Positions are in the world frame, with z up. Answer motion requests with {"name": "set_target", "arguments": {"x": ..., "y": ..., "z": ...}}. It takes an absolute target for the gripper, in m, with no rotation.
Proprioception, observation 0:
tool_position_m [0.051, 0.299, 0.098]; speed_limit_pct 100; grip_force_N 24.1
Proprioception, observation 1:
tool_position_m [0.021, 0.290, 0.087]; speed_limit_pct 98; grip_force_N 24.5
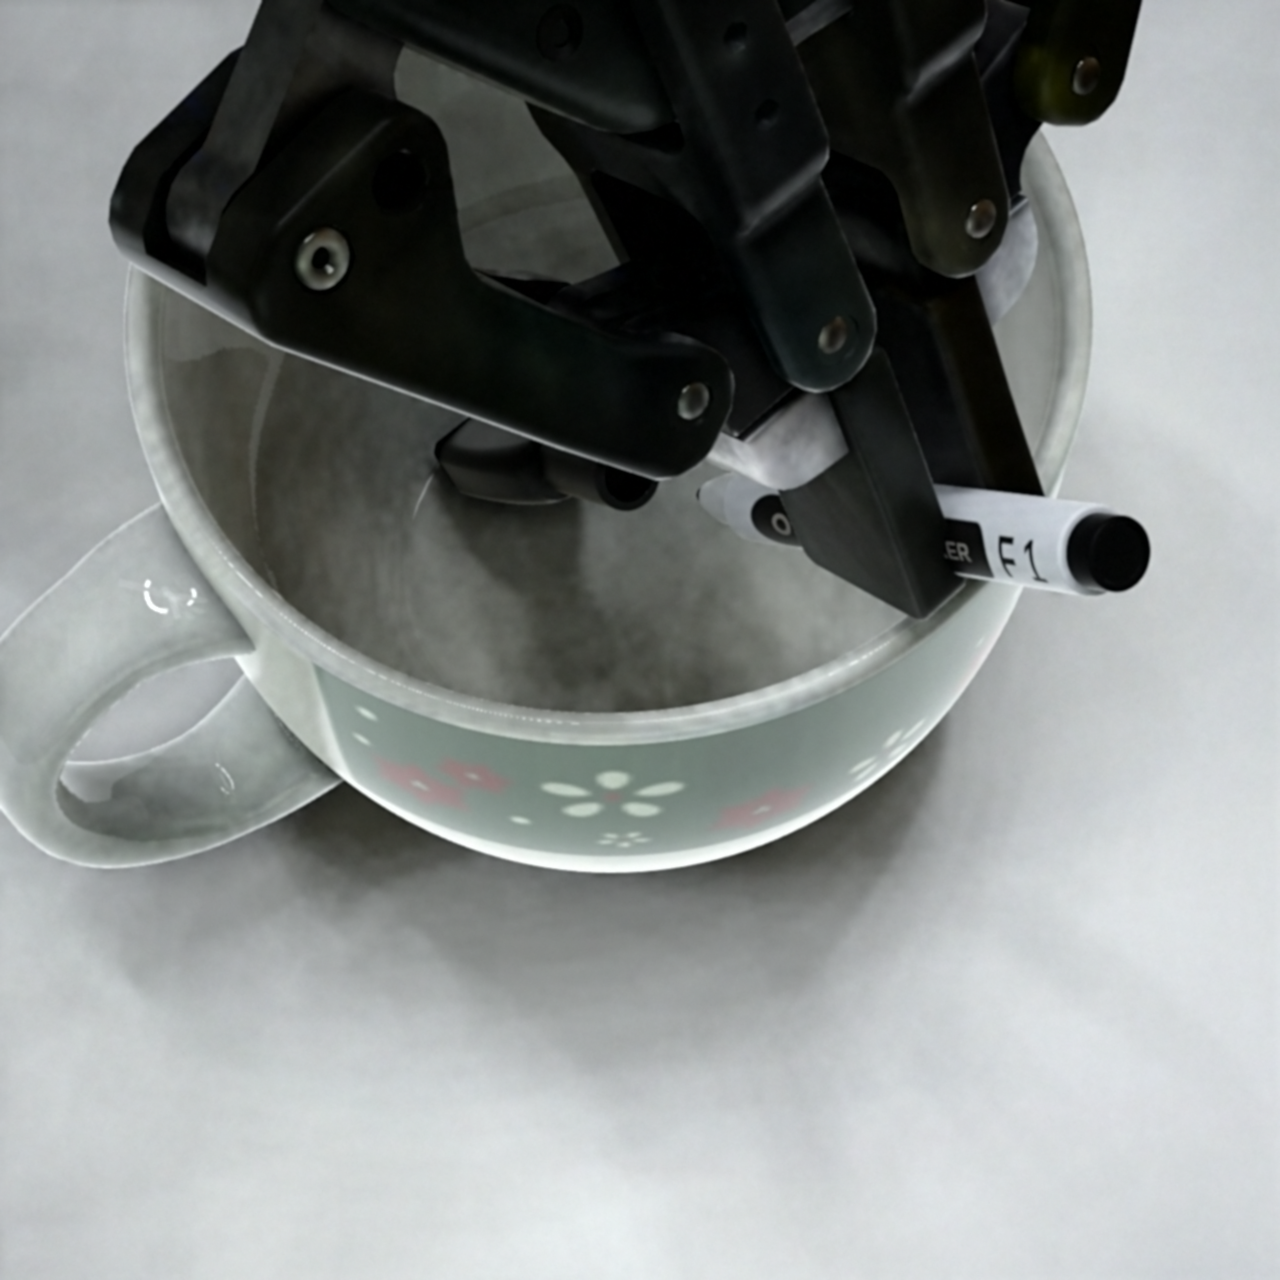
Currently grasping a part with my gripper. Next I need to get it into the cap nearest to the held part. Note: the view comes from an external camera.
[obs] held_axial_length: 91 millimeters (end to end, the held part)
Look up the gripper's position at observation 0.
[0.051, 0.299, 0.098]
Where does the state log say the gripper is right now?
[0.021, 0.290, 0.087]
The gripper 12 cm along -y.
{"name": "set_target", "arguments": {"x": 0.021, "y": 0.170, "z": 0.087}}
